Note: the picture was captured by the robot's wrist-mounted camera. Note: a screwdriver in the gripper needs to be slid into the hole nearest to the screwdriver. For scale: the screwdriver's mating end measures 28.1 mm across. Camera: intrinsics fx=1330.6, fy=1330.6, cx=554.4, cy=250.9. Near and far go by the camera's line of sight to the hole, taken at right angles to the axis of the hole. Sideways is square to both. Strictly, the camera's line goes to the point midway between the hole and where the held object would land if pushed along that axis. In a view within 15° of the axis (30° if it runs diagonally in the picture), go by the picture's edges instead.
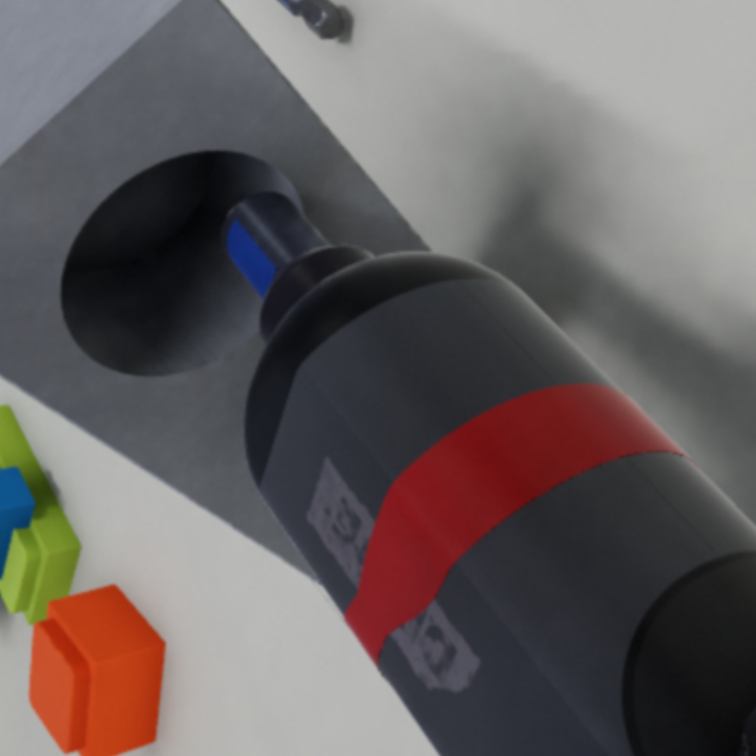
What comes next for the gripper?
Tilt the screwdriver's back end 3° right and 4° toward the camera, pivoting on its leading end. Move the screwdriver 9.6 mm left. Then slide it straight in.
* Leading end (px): (257,224)
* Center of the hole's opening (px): (190,267)
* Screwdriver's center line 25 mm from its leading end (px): (357,344)
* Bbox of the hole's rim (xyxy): [60, 150, 306, 376]
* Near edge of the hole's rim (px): (114,190)
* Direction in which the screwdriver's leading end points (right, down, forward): [-0.59, -0.56, 0.58]
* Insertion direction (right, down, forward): [-0.61, -0.49, 0.62]
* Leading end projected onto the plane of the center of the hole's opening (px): (249,216)
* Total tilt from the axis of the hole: 5°
